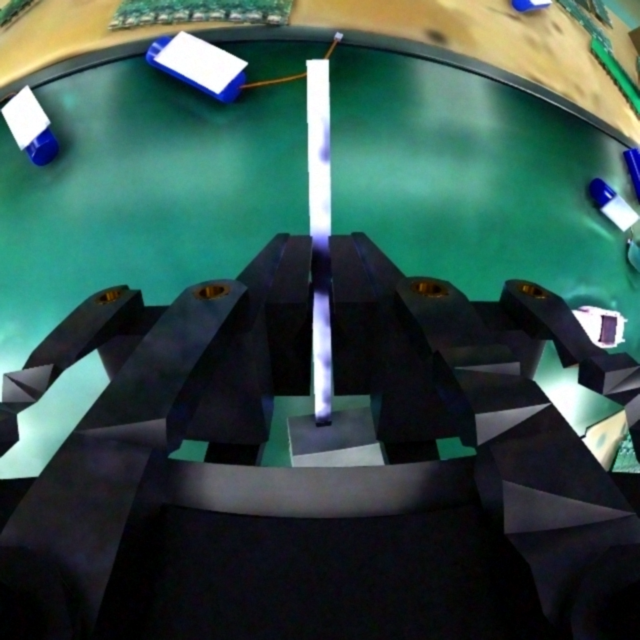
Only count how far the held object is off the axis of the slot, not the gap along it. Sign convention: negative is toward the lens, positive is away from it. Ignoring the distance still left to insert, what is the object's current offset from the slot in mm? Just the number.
1.8
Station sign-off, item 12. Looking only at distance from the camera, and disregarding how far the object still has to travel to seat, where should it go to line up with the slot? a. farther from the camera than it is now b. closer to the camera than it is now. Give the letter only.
b
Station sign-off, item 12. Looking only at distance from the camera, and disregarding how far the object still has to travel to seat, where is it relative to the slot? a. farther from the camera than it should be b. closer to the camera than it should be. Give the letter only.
a
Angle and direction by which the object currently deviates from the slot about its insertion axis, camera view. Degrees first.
10° clockwise
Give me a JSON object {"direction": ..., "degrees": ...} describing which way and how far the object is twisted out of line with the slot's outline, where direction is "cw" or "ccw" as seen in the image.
{"direction": "cw", "degrees": 10}
